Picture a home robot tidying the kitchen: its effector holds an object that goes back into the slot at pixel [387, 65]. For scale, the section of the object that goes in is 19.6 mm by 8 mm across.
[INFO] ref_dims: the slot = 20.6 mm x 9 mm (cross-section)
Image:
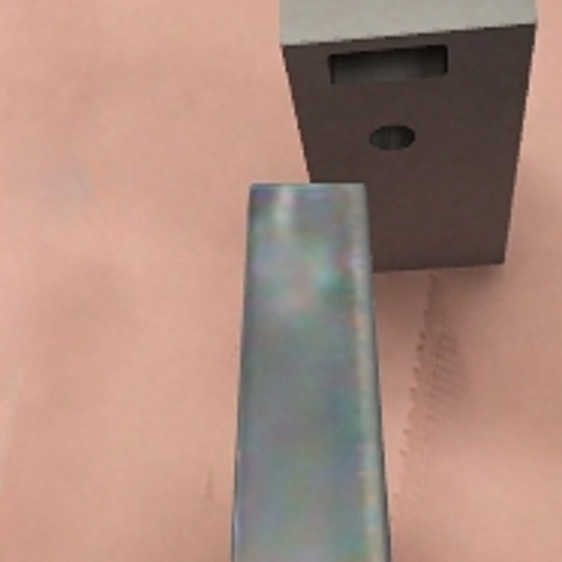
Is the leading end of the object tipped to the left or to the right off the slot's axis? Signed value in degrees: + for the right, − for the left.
-0.6
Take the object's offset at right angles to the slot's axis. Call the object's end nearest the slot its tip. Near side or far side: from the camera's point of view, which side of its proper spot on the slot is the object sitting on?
Far side
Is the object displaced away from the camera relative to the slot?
Yes
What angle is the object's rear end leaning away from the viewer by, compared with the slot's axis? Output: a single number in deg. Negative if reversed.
-20.0
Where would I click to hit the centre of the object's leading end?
(307, 198)
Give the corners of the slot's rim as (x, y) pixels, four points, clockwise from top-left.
(325, 54), (448, 43), (447, 76), (330, 86)
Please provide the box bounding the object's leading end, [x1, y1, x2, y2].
[248, 179, 366, 216]
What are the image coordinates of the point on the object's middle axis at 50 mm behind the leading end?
(309, 437)
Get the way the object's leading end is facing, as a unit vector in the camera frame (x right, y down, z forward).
[0.01, -0.74, 0.68]
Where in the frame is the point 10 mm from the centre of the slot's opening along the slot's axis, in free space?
(390, 114)
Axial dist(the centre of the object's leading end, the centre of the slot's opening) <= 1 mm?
No
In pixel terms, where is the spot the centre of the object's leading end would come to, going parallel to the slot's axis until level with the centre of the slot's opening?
(305, 82)
